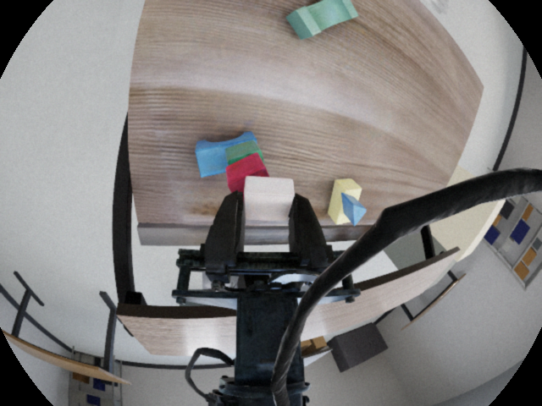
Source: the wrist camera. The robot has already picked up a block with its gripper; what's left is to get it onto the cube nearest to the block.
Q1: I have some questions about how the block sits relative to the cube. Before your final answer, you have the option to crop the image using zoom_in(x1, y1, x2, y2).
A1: zoom_in(200, 120, 330, 250)
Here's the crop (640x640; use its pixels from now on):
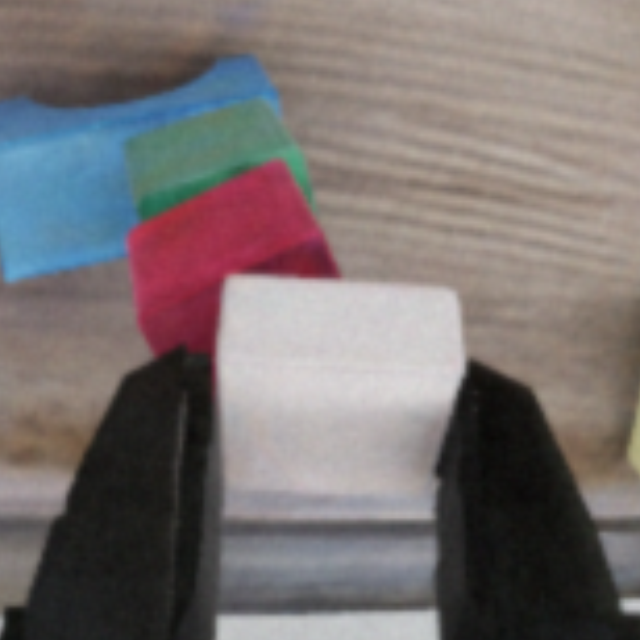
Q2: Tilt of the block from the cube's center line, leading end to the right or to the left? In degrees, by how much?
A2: right, 18.9°
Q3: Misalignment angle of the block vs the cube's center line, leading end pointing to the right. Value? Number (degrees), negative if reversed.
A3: 18.9
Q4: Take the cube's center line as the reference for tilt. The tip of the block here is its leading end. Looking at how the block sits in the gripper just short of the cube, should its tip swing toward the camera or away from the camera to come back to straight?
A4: Its tip should swing 12.8° away from the camera.
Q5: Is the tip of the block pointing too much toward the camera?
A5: Yes
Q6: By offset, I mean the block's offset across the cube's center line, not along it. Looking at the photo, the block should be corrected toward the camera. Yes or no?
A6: No
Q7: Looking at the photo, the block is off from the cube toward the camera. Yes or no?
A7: Yes
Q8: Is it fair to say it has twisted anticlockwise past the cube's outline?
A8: No
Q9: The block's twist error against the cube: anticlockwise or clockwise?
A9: The twist error is clockwise.
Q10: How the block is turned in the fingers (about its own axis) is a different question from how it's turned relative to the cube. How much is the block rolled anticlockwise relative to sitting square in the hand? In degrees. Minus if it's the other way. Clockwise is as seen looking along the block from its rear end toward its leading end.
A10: -1.5
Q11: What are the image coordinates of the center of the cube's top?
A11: [266, 354]
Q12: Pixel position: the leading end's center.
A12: [333, 349]
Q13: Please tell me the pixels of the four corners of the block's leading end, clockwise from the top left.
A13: [223, 270], [457, 284], [425, 416], [225, 405]
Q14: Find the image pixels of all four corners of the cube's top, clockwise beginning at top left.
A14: [131, 319], [322, 229], [389, 386], [218, 466]
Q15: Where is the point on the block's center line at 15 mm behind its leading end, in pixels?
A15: [332, 436]
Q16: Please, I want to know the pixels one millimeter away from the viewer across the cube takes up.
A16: 5.6
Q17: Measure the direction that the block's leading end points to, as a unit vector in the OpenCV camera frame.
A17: [0.00, -0.80, 0.60]
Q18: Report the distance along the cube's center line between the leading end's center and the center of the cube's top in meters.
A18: 0.0082 m
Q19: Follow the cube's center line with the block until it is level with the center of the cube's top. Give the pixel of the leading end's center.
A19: [319, 320]
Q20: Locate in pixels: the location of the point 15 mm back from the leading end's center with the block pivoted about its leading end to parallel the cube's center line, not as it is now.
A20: [361, 409]
